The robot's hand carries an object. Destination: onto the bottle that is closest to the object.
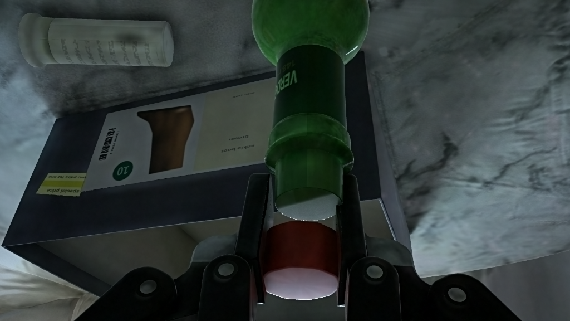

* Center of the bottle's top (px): [308, 205]
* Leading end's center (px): [301, 240]
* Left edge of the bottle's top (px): [273, 204]
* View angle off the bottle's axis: 61 degrees
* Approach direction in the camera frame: [0.04, -0.82, 0.57]
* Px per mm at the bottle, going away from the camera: 1.6
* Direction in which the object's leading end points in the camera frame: [0.04, -0.77, 0.64]
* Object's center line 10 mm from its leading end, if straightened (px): [300, 271]
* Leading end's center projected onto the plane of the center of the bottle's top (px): [302, 220]
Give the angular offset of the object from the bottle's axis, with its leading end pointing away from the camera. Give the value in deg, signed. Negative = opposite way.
5
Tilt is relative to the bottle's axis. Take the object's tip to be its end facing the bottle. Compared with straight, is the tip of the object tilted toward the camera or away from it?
The tip is tilted 5° away from the camera.
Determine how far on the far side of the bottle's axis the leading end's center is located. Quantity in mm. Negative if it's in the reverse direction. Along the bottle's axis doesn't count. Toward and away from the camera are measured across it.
10.1
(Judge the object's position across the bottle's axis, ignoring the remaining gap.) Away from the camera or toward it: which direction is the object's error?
Away from the camera.
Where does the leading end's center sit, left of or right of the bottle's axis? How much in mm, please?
Left, 1.9 mm
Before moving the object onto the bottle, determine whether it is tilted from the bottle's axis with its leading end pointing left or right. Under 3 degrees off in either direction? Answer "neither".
neither
